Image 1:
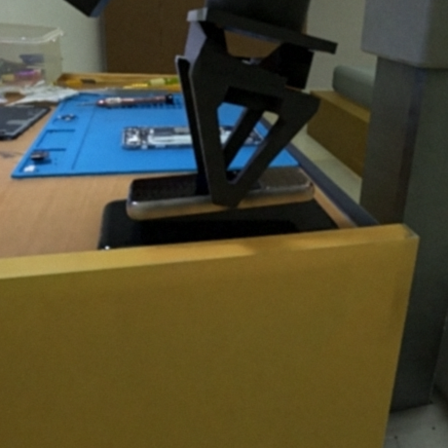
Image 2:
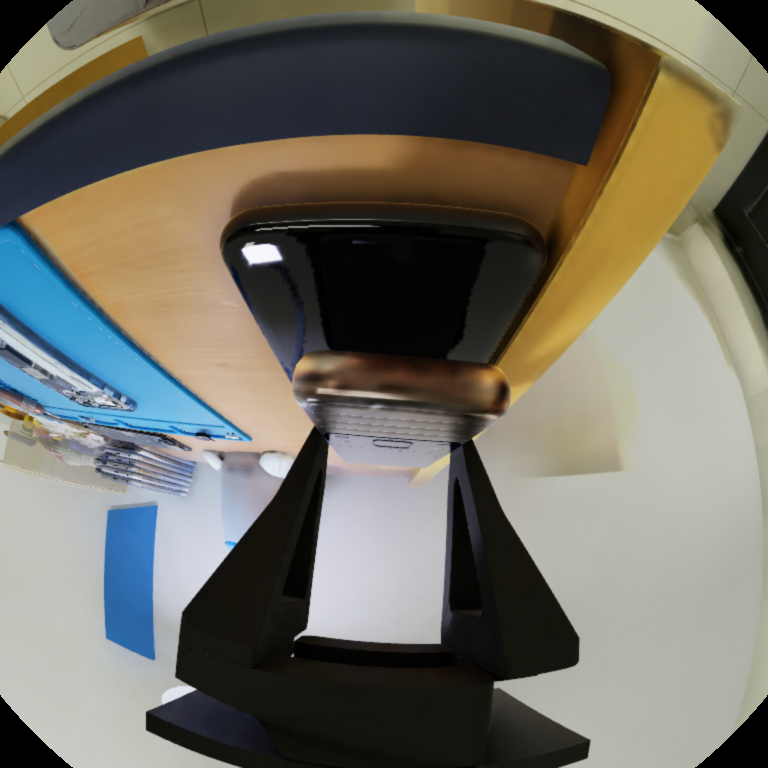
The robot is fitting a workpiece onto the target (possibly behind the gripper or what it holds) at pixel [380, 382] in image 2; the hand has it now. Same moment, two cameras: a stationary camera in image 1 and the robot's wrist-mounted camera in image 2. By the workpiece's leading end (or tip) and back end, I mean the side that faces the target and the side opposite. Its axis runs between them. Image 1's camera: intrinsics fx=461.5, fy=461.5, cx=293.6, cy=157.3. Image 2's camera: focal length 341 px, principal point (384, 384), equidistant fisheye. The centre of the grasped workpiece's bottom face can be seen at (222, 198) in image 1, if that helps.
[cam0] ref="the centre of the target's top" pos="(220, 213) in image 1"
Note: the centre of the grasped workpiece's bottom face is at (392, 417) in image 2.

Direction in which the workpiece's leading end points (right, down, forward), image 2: [0.07, -0.94, 0.33]
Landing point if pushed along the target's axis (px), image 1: (222, 216)
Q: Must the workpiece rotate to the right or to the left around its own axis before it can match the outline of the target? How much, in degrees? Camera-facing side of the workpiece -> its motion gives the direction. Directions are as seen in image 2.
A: Left, 1 deg
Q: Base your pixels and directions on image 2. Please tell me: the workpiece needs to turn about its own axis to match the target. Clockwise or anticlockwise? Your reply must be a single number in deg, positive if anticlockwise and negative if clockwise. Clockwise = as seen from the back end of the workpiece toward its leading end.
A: 1
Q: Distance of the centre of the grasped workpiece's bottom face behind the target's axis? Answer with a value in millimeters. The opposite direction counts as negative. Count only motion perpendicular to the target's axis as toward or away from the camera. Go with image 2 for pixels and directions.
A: -0.1
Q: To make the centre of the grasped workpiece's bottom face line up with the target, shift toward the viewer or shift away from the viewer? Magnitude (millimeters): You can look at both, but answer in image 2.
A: Away, 0.1 mm
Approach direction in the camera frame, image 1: [-0.07, 0.95, 0.31]
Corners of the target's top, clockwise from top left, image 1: (104, 198), (307, 187), (343, 229), (96, 251)
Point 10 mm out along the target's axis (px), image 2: (379, 409)
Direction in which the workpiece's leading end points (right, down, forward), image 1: [0.00, 0.96, 0.29]
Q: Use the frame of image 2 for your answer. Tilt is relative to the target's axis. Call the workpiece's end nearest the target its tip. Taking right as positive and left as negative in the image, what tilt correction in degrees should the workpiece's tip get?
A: -2°
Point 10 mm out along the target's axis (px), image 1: (221, 199)
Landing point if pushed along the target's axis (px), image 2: (393, 382)
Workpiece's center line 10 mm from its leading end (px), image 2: (390, 446)
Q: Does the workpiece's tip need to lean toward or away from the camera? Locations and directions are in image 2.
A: It needs to lean away from the camera.
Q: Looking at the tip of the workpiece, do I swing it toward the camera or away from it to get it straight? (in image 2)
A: Away
